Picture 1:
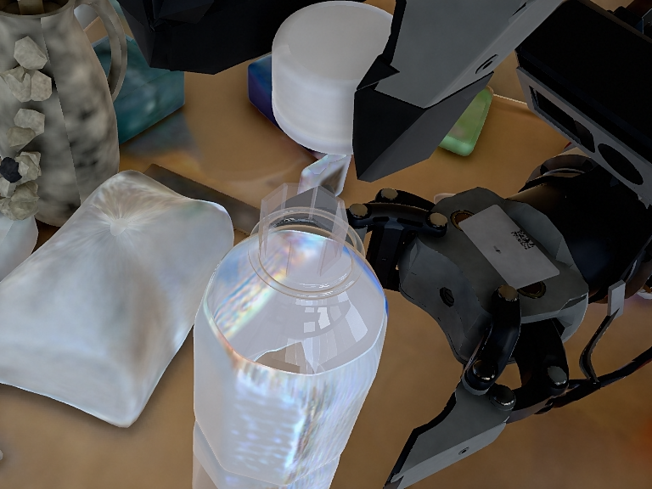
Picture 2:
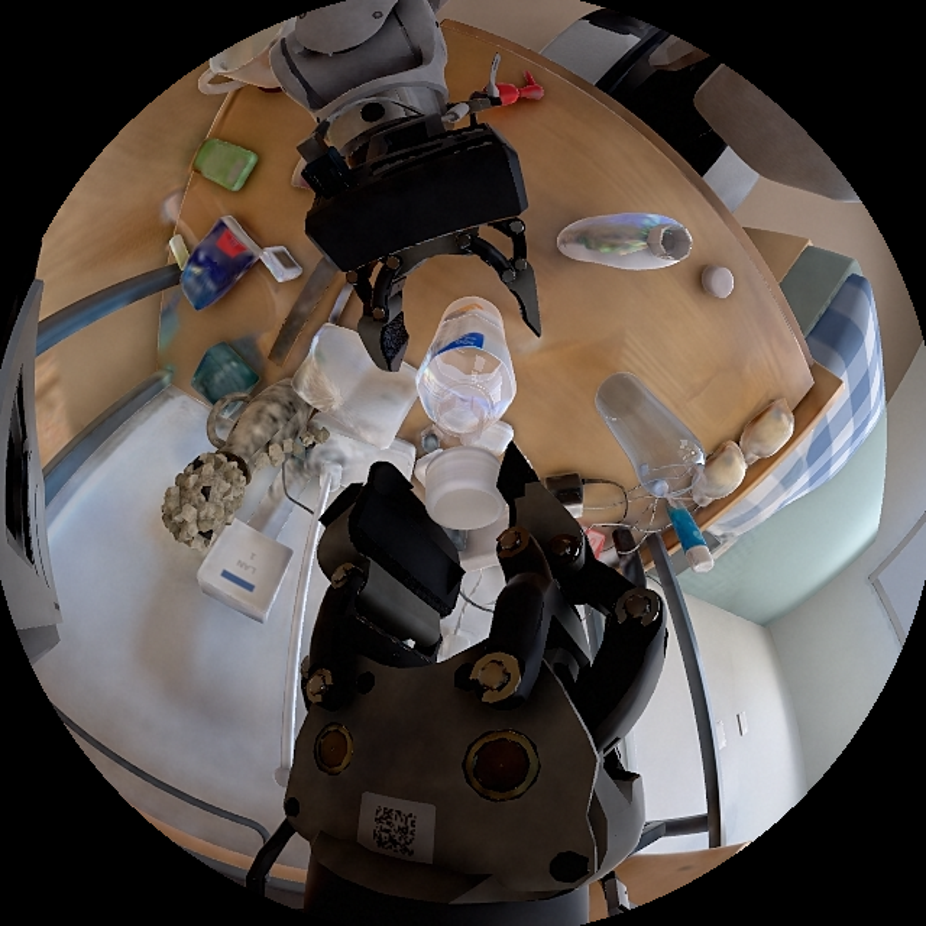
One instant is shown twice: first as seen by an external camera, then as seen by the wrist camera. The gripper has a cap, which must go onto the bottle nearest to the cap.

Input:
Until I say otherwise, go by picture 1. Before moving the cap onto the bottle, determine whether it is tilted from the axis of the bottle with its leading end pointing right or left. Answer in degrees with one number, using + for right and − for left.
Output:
5

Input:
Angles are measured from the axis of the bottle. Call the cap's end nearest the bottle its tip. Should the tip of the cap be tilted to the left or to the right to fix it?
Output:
The tip should be tilted to the left.

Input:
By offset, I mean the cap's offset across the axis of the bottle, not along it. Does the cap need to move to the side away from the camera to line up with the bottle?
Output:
Yes

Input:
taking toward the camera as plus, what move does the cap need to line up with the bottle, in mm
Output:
-3.0 mm

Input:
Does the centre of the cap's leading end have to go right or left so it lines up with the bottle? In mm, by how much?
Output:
Left, 3.6 mm

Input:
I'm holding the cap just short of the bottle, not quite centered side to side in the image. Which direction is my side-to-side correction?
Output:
Leftward.

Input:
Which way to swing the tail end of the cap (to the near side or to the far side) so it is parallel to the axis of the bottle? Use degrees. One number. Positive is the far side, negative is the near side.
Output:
8
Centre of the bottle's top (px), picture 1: (304, 212)
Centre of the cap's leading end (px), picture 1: (339, 105)
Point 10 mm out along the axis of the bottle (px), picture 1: (309, 185)
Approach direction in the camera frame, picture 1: [-0.14, 0.66, 0.74]
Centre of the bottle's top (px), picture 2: (459, 427)
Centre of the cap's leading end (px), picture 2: (464, 473)
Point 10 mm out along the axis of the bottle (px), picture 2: (457, 438)
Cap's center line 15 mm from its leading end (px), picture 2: (466, 504)
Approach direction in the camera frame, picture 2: [0.05, -0.61, 0.79]
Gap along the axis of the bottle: 38.1 mm
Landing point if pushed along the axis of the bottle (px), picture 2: (467, 423)
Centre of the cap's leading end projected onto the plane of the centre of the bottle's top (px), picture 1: (316, 222)

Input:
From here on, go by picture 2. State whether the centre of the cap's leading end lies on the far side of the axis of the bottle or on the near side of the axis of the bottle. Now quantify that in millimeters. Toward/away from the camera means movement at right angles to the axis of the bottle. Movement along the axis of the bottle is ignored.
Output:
Near side, 2.5 mm

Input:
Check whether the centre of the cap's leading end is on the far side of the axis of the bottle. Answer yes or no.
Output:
No
